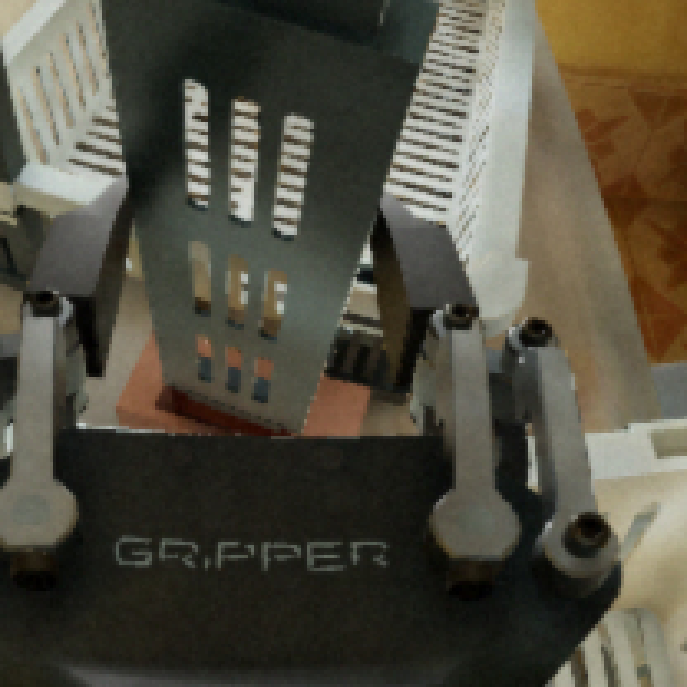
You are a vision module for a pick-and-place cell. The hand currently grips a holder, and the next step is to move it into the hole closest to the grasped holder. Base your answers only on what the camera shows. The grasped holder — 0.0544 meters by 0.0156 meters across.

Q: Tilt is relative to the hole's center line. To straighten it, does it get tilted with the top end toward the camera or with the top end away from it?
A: Top away
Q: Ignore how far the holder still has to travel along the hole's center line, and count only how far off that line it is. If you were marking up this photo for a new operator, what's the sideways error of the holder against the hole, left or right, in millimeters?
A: Right, 4.6 mm
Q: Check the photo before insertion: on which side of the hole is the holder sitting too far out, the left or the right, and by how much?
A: The right, 4.6 mm
